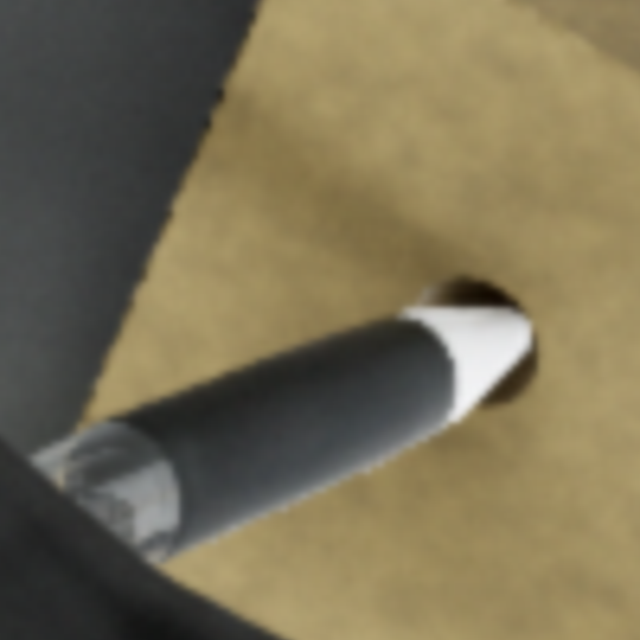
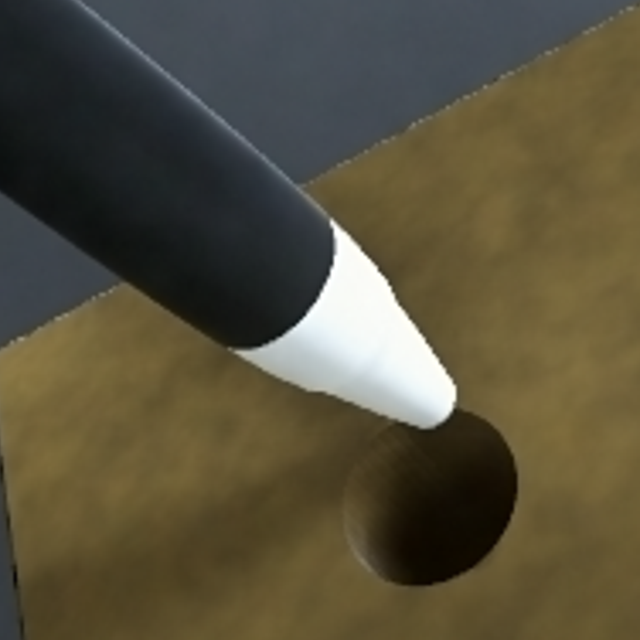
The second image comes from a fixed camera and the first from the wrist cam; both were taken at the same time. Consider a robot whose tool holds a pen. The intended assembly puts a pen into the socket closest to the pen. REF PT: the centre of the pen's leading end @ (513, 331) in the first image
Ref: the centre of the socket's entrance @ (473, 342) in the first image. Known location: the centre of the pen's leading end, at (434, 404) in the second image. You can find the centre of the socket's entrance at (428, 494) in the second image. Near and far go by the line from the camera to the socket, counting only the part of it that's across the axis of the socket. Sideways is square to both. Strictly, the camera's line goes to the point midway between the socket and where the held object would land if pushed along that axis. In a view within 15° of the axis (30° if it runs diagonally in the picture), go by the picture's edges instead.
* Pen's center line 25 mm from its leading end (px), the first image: (359, 395)
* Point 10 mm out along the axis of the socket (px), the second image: (369, 431)
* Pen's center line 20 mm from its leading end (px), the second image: (252, 262)
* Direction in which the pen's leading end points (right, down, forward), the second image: [0.59, 0.54, 0.60]
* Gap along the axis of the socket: 2.2 mm
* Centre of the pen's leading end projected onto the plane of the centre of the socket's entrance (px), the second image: (445, 417)
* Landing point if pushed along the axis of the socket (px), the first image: (522, 321)

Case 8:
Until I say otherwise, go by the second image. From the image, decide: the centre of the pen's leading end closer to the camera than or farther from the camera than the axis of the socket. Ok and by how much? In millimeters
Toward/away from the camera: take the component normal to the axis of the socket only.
3.6 mm farther

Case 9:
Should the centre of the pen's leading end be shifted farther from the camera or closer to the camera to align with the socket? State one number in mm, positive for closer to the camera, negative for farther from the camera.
+3.6

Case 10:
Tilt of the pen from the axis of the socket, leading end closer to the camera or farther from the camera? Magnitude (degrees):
9.4° closer

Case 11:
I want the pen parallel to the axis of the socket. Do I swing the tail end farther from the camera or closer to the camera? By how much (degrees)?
9.4° closer

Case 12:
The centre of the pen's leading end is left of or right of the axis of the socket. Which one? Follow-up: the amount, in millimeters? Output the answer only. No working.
4.4 mm right

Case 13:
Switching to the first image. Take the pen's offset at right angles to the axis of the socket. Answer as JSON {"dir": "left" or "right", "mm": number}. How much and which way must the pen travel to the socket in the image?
{"dir": "left", "mm": 1.8}

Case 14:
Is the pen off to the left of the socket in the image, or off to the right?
It's off to the right.
